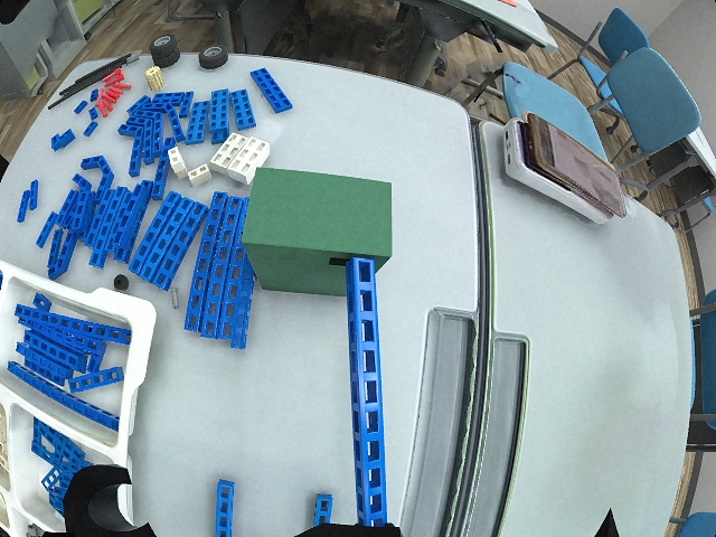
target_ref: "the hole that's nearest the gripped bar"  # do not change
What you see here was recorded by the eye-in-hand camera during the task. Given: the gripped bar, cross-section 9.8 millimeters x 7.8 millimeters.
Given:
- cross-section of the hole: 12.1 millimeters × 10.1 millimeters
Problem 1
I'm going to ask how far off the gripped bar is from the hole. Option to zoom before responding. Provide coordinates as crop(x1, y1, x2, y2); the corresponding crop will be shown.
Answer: crop(310, 240, 430, 360)
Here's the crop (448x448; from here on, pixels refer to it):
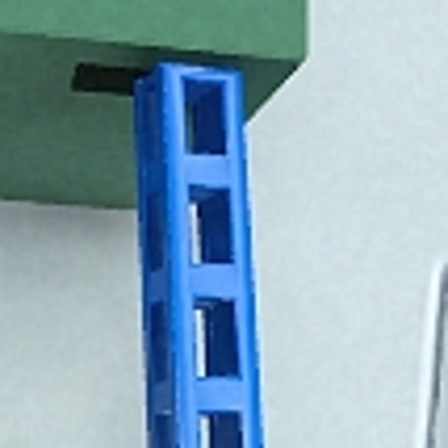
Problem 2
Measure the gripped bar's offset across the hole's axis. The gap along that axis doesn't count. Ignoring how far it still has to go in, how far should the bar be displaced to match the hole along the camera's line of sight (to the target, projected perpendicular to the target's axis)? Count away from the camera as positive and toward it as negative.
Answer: +6 mm
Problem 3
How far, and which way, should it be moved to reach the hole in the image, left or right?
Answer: 7 mm left
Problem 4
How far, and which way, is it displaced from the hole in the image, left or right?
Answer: 7 mm right
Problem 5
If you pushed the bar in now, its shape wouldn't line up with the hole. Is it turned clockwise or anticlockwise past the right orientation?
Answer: It's turned clockwise past it.
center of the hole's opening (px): [124, 81]
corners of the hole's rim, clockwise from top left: [77, 62], [184, 73], [167, 99], [67, 90]
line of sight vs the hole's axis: 72 deg
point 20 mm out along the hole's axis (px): [115, 254]
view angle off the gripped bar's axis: 71 deg
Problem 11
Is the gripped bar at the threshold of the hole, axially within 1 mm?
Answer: yes
